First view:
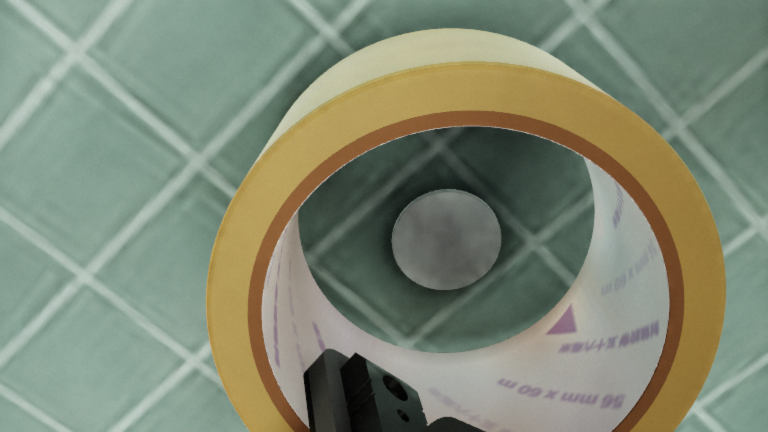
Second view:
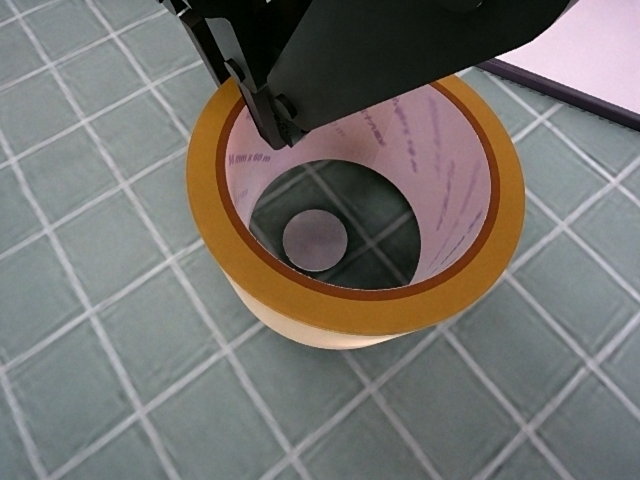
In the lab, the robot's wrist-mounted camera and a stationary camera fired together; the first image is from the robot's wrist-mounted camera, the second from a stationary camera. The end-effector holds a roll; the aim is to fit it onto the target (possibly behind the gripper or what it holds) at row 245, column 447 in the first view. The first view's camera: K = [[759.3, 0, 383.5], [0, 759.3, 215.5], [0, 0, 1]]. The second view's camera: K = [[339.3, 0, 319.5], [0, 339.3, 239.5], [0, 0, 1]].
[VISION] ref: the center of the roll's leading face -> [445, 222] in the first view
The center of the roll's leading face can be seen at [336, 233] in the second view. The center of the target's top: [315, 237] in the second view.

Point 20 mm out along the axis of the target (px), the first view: [456, 282]

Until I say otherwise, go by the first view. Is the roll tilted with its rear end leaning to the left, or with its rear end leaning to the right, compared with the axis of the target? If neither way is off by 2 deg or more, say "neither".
neither
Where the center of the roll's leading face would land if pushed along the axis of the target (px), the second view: [335, 236]
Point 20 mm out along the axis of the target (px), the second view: [315, 219]
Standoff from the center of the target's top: 4.8 mm
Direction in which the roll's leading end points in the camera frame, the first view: [0.01, -0.34, 0.94]
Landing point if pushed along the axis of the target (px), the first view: [443, 214]
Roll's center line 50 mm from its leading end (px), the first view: [462, 314]

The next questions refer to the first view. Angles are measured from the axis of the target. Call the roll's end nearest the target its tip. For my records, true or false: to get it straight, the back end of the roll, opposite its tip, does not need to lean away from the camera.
False

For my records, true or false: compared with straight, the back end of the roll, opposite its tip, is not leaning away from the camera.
True

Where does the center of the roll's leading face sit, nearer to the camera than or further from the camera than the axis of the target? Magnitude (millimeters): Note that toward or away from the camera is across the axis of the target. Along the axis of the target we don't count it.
Nearer, 8.9 mm
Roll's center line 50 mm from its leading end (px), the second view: [358, 167]
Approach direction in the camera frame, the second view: [-0.01, 0.33, 0.94]

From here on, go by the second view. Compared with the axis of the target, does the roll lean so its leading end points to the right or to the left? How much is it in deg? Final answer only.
Left, 4 deg
